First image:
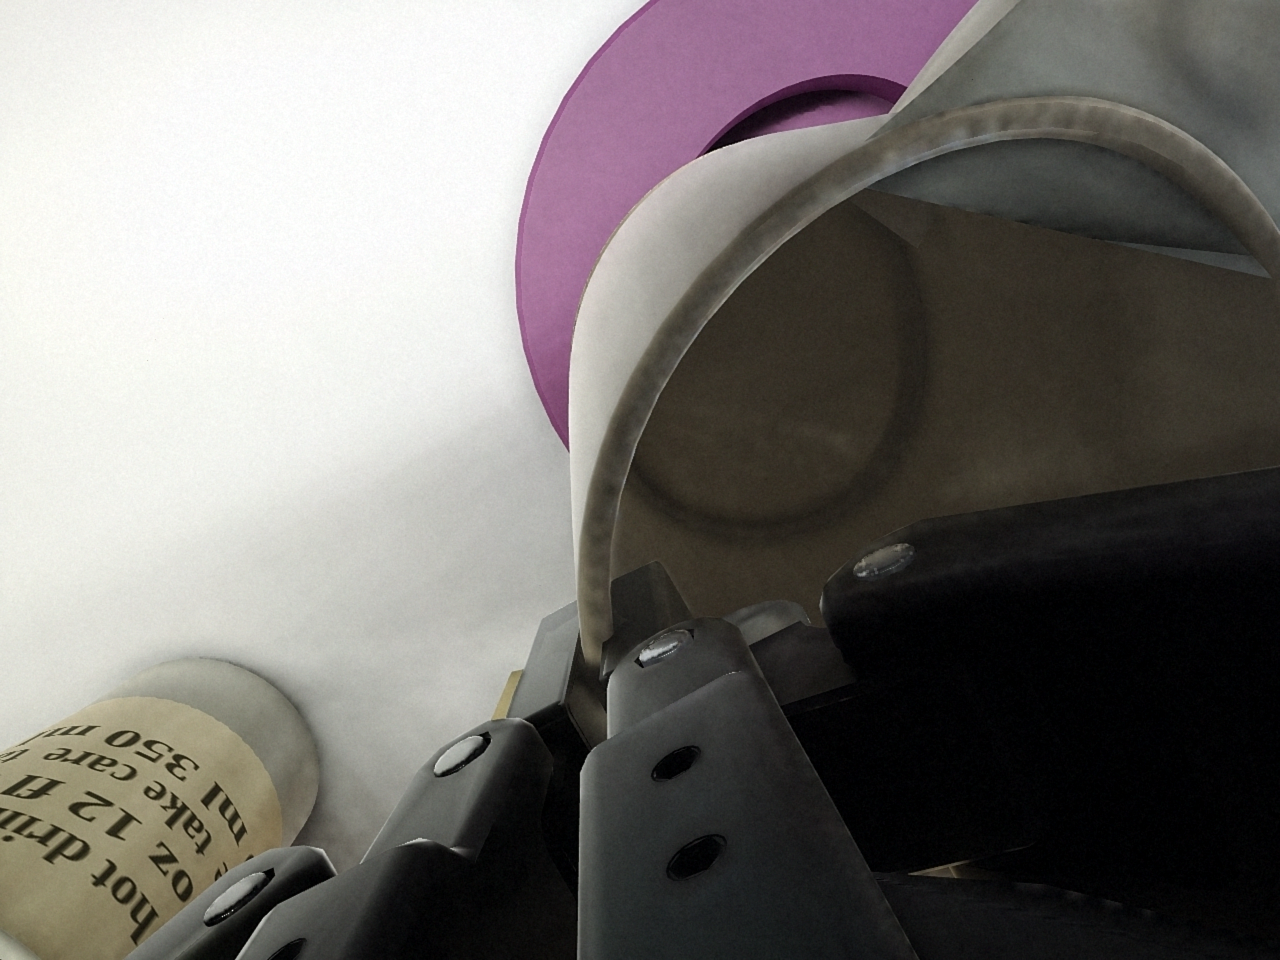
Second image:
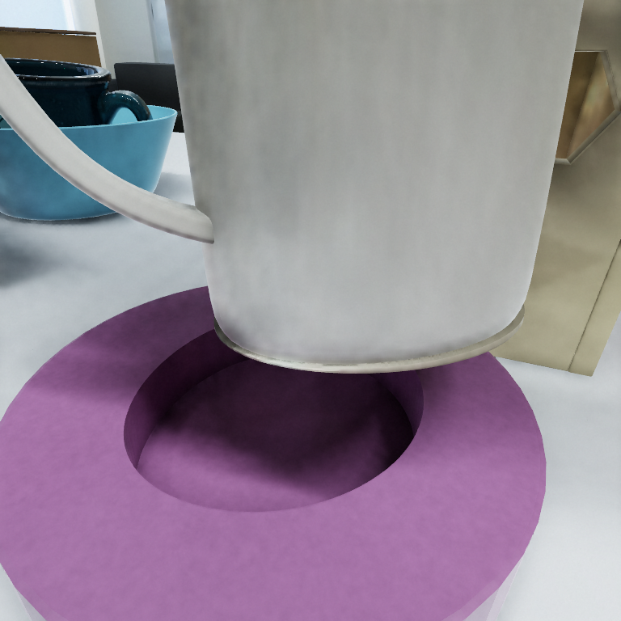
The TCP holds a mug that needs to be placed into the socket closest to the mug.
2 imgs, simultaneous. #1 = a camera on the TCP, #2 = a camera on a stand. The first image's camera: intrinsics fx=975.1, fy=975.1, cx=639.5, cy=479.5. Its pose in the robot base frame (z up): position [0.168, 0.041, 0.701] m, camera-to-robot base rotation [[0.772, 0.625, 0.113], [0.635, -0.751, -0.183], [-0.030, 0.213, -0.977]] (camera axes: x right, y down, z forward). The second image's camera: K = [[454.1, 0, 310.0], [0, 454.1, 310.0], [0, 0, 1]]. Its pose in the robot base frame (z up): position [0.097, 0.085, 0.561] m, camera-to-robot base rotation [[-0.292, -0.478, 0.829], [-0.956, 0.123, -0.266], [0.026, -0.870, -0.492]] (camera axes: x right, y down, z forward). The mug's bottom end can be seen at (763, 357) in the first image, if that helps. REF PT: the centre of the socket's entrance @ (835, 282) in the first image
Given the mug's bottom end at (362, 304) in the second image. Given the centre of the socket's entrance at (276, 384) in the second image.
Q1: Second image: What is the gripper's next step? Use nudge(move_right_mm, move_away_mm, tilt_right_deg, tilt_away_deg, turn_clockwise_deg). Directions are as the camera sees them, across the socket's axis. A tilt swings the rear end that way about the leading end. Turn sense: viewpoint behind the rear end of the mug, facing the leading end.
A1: nudge(-23.0, -2.8, 3, -10, 0)
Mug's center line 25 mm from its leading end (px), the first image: (795, 386)
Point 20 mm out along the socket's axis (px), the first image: (852, 283)
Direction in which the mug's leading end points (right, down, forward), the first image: [-0.11, -0.32, 0.94]
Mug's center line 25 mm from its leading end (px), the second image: (363, 209)
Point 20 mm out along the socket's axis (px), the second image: (275, 326)
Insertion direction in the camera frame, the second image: [-0.03, 0.87, 0.49]
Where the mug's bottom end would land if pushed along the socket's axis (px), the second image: (354, 382)
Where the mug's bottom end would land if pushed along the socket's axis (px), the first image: (753, 347)
